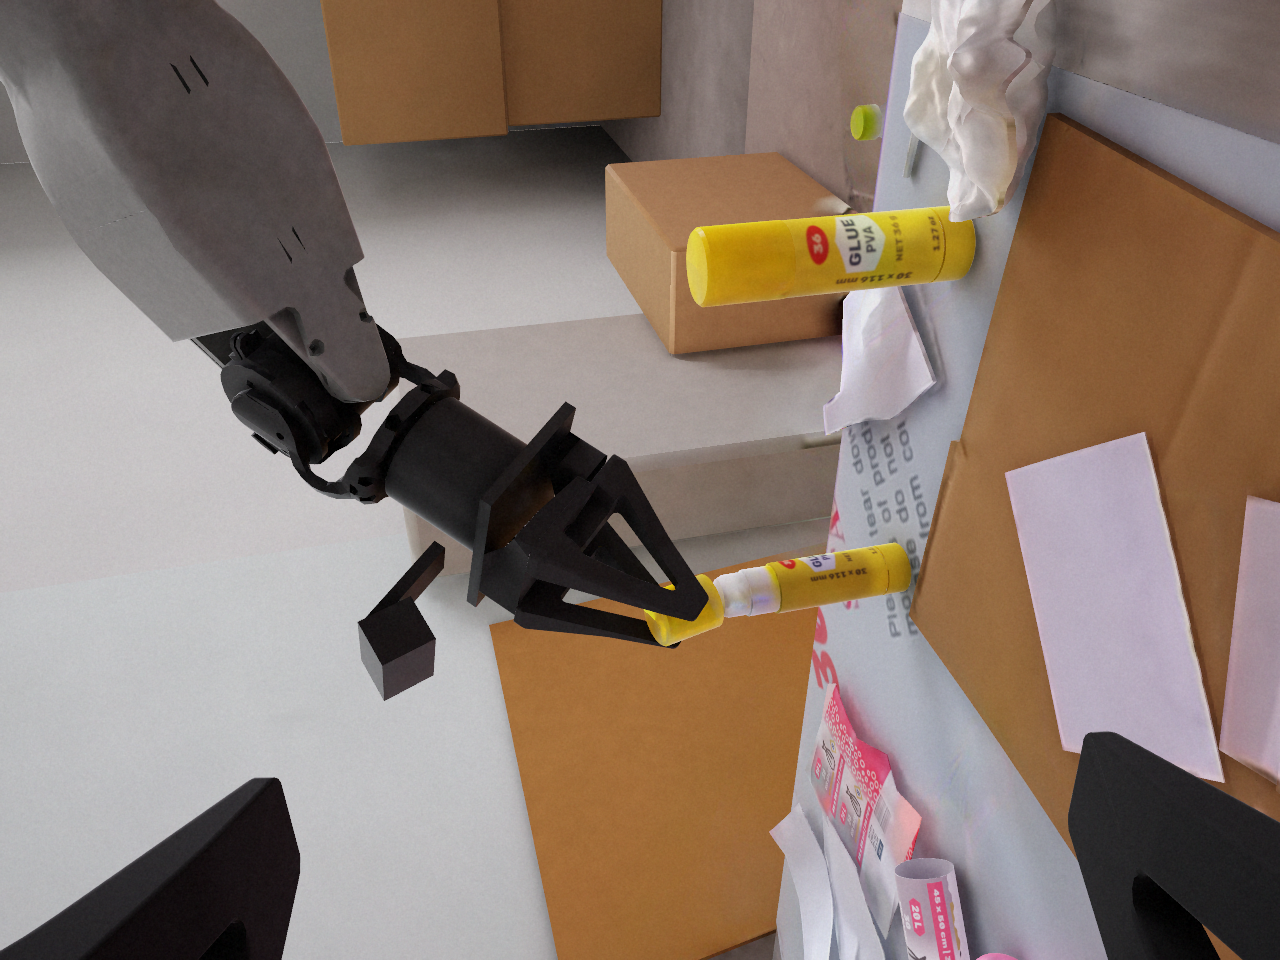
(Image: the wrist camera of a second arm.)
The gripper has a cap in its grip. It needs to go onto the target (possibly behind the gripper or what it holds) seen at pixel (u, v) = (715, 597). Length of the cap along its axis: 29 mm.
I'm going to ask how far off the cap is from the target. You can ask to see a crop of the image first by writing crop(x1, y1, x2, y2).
crop(630, 540, 750, 660)
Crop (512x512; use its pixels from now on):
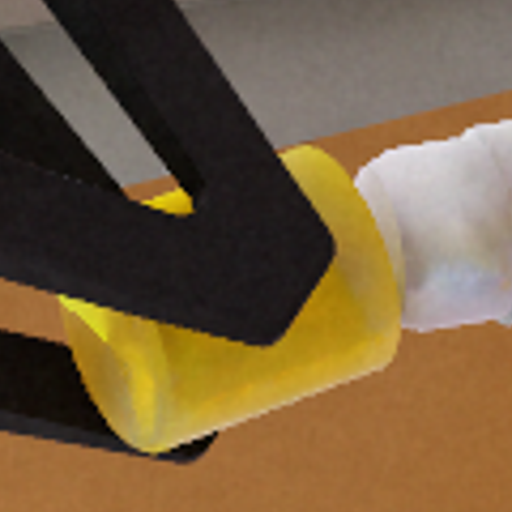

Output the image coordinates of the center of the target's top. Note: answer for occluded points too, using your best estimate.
(366, 247)

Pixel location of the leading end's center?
(339, 257)

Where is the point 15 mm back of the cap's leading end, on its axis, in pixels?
(221, 301)

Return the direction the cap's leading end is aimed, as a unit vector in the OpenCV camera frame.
[0.89, -0.27, 0.37]

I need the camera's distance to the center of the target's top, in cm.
48.3 cm

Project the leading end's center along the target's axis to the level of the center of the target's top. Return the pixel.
(385, 249)

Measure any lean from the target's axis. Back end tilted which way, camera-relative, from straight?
Toward the camera.

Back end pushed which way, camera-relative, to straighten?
Away from the camera.

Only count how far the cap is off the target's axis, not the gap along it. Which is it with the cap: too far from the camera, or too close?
Too close to the camera, 7 mm.

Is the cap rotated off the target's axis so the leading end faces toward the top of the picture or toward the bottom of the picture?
Up
